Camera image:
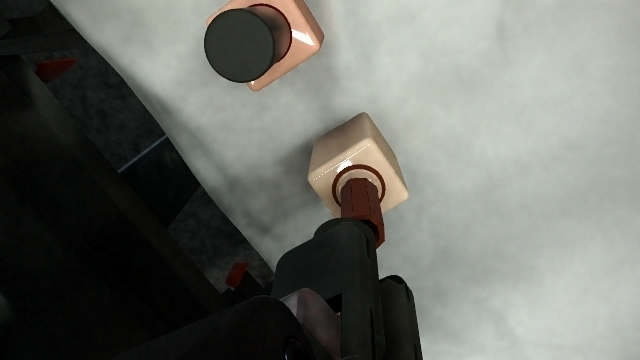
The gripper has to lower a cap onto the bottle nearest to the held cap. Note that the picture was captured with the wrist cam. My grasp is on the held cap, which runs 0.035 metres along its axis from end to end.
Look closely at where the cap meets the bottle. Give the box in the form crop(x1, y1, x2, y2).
crop(260, 160, 420, 320)
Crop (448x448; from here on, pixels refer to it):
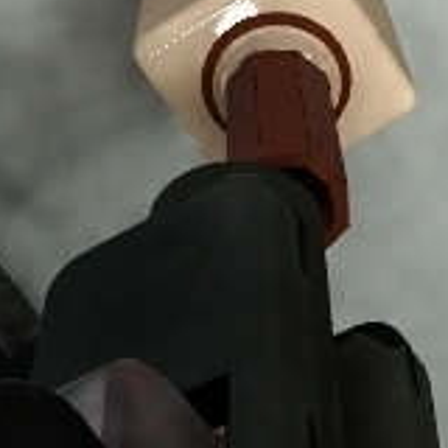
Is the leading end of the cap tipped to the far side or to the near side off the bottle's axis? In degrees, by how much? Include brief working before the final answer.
If it were straight, the cap would be seen about 29° from end-on
It's seen about 41° from end-on
Its tail end leans 41 - 29 = 12° to the far side, so its leading end points to the near side
Final answer: Near side, 12 degrees
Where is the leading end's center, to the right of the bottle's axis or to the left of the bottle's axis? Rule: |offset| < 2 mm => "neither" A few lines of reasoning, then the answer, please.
Leading end at [234, 227], bottle at [288, 208]
Gap along the axis ≈ 3.8 mm
Pushed straight on, it lands at [234, 208]
Its miss has a component of 53.4 px left
Scale that way ≈ 10.12 px/mm
Offset = 53.4 / 10.12 = 5.3 mm
Final answer: Left
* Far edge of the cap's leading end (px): [239, 291]
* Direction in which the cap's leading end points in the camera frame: [0.04, -0.56, 0.83]
